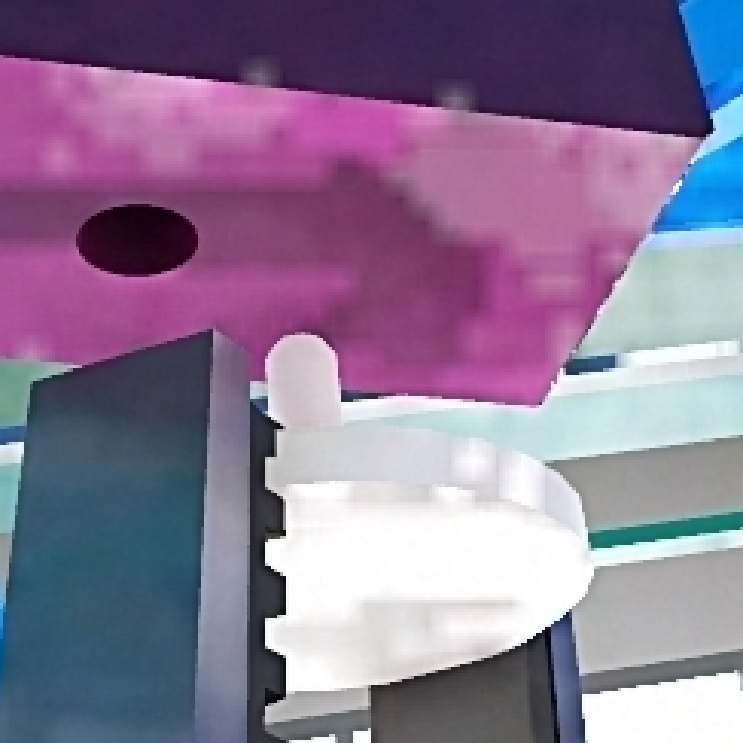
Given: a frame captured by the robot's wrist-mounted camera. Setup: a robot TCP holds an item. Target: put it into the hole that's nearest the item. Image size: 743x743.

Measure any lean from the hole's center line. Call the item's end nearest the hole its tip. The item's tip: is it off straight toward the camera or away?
Toward, by 5.1°.
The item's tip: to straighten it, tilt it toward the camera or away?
Away, by 5.1°.
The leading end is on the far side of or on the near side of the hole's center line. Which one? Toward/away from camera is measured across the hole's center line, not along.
far side
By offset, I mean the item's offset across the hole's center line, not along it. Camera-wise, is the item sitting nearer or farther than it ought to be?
farther
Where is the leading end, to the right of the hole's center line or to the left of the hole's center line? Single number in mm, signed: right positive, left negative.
10.1
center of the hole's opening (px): (137, 241)
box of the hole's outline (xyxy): [76, 204, 198, 276]
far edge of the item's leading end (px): (299, 361)
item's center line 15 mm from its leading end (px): (319, 576)
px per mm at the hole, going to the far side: 9.6
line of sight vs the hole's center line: 54.9°
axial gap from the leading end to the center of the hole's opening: 0.9 mm
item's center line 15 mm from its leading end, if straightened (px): (316, 567)
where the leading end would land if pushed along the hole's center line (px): (298, 332)
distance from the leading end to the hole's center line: 14.8 mm
